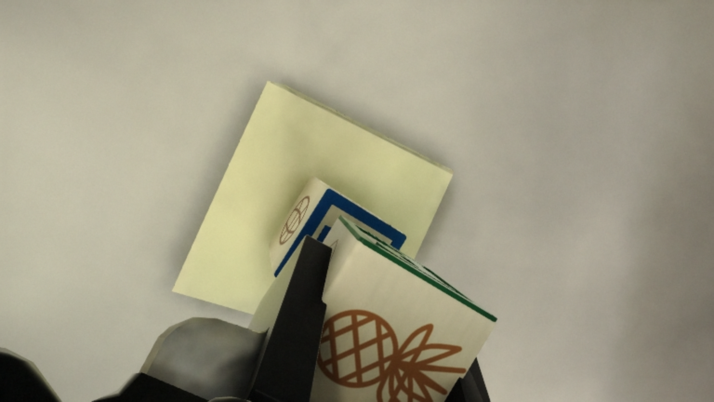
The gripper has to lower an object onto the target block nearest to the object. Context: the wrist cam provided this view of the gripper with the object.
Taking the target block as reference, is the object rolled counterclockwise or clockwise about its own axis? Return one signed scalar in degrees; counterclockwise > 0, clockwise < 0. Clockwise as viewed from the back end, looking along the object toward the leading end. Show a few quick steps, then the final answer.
Across its leading end, its midline runs from [327, 347] to [389, 244]
Matched to the target block, that would run from [327, 347] to [389, 244]
So it's rolled about 0°
Answer: 0
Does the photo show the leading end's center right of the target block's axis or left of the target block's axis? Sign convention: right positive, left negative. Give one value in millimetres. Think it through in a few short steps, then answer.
Leading end at [358, 295], target block at [343, 255]
Gap along the axis ≈ 18.6 mm
Pushed straight on, it lands at [340, 268]
Its miss has a component of 3.0 px left
Scale that way ≈ 3.33 px/mm
Offset = 3.0 / 3.33 = 0.9 mm
Answer: -0.9
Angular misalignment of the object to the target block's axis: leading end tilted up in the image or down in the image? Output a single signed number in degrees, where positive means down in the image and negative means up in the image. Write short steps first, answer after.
Leading end at [358, 295]
20 mm back along its center line: [375, 330]
If it were straight, that would be at [387, 339]
The difference has a component of 9.7 px up in the image
At about 4.69 px/mm, that's 9.7 / 4.69 = 2.1 mm
Its back end leans asin(2.1 / 20) = 6° that way, so its leading end points down in the image
Answer: 6
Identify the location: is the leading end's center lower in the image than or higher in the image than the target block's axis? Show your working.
Leading end at [358, 295], target block at [343, 255]
Gap along the axis ≈ 18.6 mm
Pushed straight on, it lands at [340, 268]
Its miss has a component of 12.8 px down in the image
Scale that way ≈ 3.24 px/mm
Offset = 12.8 / 3.24 = 4.0 mm
Answer: Lower
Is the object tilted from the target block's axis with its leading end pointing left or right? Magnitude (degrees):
Right, 6°
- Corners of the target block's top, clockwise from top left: [328, 187], [408, 235], [357, 318], [272, 277]
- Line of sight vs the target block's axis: 24°
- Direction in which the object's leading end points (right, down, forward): [-0.16, -0.09, 0.98]
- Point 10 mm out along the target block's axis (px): [352, 267]
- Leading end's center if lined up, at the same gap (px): [361, 280]
